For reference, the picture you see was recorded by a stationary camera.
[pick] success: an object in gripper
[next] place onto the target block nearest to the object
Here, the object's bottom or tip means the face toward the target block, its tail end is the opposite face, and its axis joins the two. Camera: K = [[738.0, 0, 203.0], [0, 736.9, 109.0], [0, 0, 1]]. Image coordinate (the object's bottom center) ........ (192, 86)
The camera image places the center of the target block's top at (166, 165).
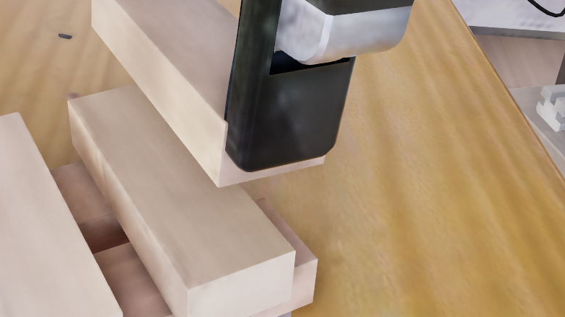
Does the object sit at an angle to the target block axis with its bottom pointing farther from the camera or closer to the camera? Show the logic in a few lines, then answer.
Bottom at (192, 86)
10 mm back along its center line: (195, 48)
If it were straight, that would be at (191, 48)
The difference has a component of 0.8 px farther from the camera
At about 2.11 px/mm, that's 0.8 / 2.11 = 0.4 mm
Its tail end leans asin(0.4 / 10) = 2° that way, so its bottom points closer to the camera
So: closer
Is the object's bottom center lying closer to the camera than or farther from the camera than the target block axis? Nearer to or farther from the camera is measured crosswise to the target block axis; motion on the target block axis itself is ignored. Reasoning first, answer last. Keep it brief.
Bottom at (192, 86), target block at (166, 165)
Gap along the axis ≈ 15.4 mm
Pushed straight on, it lands at (192, 138)
Its miss has a component of 25.4 px farther from the camera
Scale that way ≈ 2.48 px/mm
Offset = 25.4 / 2.48 = 10.2 mm
So: farther
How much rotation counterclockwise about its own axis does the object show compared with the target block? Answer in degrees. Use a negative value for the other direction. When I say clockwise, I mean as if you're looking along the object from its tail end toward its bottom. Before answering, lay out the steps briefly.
Across its bottom, its midline runs from (143, 93) to (237, 78)
Matched to the target block, that would run from (144, 94) to (237, 78)
So it's rolled about 1° clockwise
So: -1
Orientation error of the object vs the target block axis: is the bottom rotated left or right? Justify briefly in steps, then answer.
Bottom at (192, 86)
10 mm back along its center line: (195, 48)
If it were straight, that would be at (191, 48)
The difference has a component of 3.7 px right
At about 4.38 px/mm, that's 3.7 / 4.38 = 0.8 mm
Its tail end leans asin(0.8 / 10) = 5° that way, so its bottom points left
So: left
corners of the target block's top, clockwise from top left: (65, 99), (152, 78), (298, 250), (186, 292)
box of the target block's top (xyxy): [65, 78, 298, 292]
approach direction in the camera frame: [0.00, 0.83, 0.55]
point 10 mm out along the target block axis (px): (165, 130)
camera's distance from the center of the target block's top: 17.4 cm
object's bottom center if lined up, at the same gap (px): (164, 110)
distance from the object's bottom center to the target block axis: 12.1 mm
